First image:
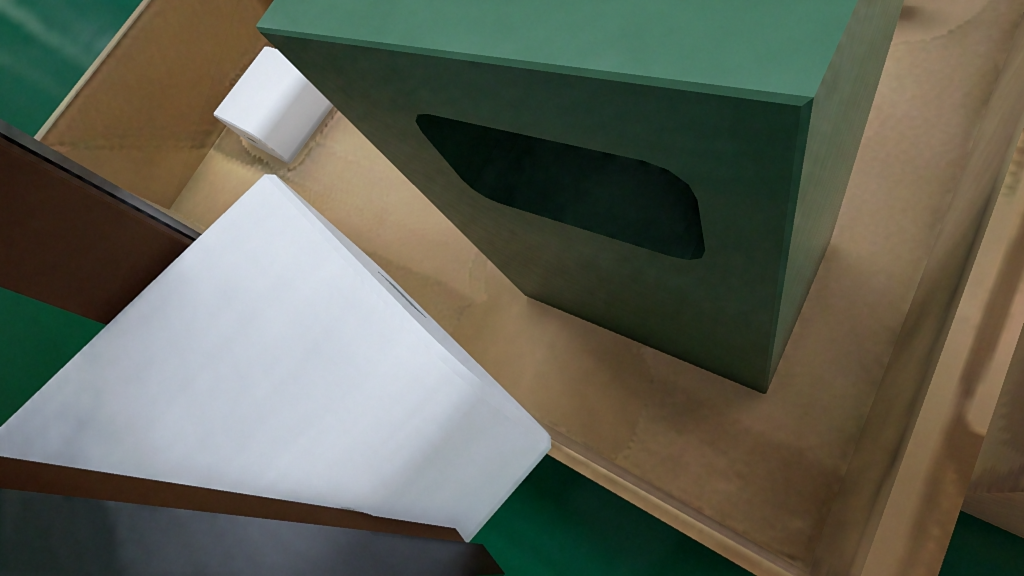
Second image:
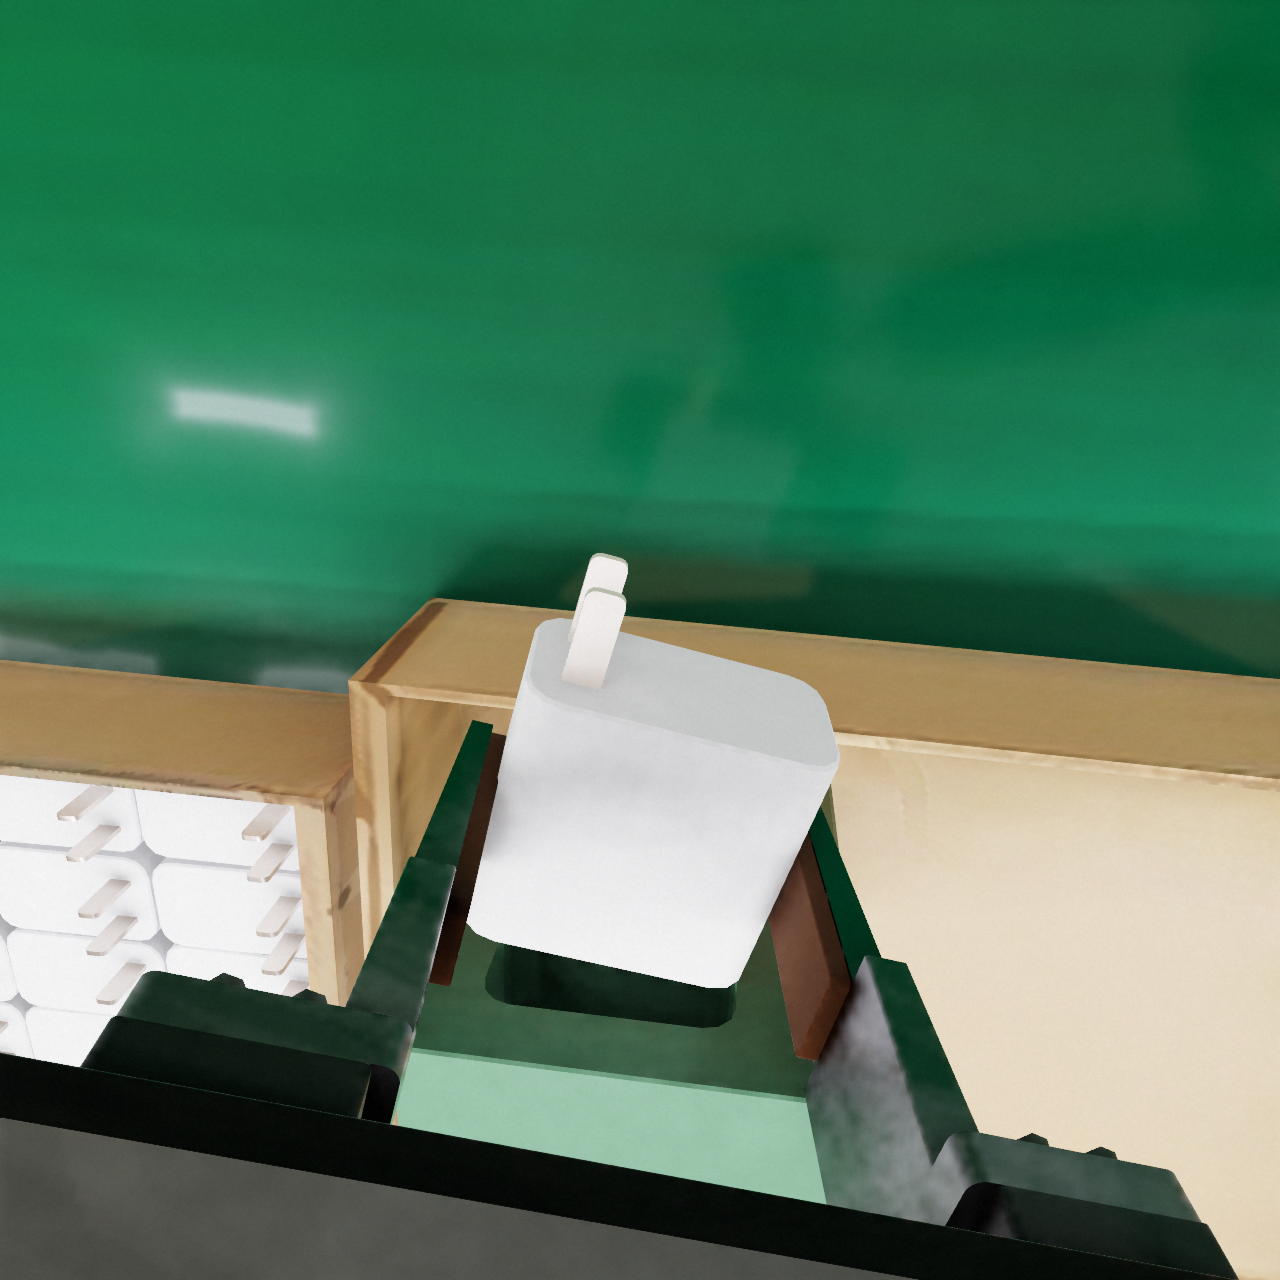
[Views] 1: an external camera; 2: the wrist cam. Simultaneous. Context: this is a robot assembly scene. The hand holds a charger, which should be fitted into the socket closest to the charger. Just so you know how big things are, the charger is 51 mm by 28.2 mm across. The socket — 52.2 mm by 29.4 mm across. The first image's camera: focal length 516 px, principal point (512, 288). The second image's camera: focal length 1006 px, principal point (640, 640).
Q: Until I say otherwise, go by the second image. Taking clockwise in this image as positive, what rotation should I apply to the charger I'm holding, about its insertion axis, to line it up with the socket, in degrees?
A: +7.2°
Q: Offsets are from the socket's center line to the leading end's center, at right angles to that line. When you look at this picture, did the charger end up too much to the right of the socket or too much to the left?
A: left
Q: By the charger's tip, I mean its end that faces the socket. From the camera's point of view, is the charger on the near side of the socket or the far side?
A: The near side.
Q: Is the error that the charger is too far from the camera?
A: No
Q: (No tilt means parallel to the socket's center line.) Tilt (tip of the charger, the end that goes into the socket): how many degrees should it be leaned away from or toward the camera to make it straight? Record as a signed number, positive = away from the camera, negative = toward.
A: -6.8°
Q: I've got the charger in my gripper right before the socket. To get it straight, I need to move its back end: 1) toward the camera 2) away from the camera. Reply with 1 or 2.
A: 2
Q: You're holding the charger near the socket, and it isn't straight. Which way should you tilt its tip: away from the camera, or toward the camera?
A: toward
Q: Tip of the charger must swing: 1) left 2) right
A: 2
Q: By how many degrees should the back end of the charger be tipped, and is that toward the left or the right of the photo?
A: 13.4°, toward the left.
